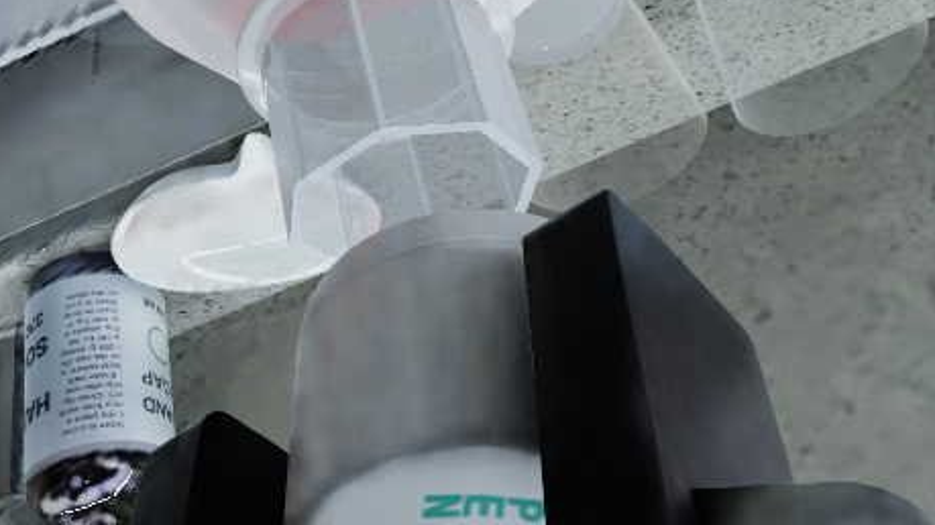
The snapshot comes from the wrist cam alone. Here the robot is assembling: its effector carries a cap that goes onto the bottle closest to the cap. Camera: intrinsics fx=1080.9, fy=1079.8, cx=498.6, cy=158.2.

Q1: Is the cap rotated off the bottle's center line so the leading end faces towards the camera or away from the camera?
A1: away
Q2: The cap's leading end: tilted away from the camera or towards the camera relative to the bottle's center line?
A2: away
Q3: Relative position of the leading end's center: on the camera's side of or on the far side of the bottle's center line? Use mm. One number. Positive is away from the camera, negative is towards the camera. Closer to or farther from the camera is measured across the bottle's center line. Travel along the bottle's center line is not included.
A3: -4
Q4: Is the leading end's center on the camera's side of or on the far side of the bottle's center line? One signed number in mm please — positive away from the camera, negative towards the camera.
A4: -4
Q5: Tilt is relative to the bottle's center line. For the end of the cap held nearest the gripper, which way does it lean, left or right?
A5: left
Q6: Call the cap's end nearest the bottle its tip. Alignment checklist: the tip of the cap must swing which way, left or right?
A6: left
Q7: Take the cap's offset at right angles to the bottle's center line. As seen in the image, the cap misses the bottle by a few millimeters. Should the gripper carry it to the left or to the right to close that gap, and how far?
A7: To the left, 3 mm
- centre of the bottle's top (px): [416, 205]
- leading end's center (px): [481, 349]
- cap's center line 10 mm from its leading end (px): [481, 434]
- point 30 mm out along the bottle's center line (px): [484, 473]
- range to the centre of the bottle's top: 11.4 cm
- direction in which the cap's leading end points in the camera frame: [-0.01, -0.57, 0.82]
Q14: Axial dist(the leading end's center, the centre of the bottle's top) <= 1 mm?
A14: no
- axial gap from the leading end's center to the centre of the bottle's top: 20 mm
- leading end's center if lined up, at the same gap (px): [459, 376]
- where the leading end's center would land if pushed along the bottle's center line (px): [434, 175]
